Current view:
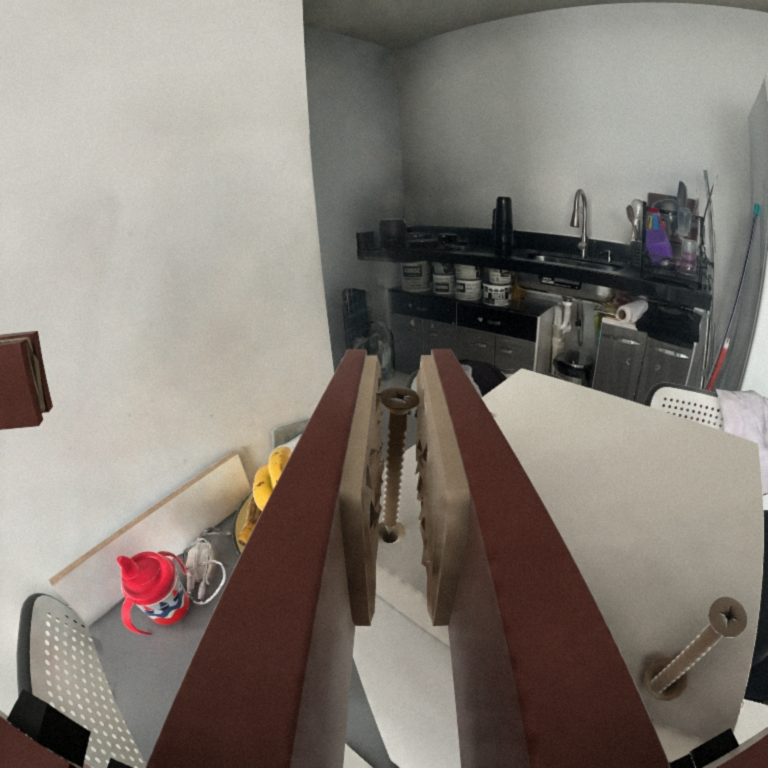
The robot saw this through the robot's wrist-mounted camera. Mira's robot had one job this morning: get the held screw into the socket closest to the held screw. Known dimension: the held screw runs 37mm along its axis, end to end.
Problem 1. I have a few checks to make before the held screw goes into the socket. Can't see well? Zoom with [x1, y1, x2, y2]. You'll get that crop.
[330, 450, 510, 630]
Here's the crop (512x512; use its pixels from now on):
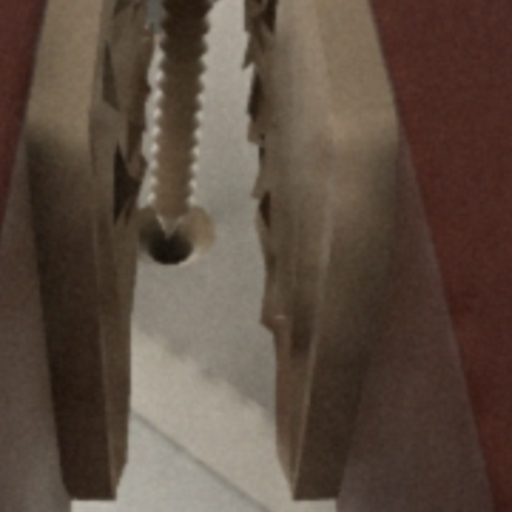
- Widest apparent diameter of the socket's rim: 78 px
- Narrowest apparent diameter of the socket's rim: 56 px
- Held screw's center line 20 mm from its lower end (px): [183, 54]
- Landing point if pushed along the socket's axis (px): [168, 249]

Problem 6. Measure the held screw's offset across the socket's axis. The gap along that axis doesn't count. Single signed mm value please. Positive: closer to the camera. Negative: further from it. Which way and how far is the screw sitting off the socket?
2
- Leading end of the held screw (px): [168, 239]
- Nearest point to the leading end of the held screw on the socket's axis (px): [168, 223]

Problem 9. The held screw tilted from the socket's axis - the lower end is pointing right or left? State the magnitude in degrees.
Left, 6°
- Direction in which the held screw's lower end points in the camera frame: [-0.04, 0.88, 0.46]
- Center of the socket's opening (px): [169, 232]
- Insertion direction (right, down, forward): [0.06, 0.90, 0.44]
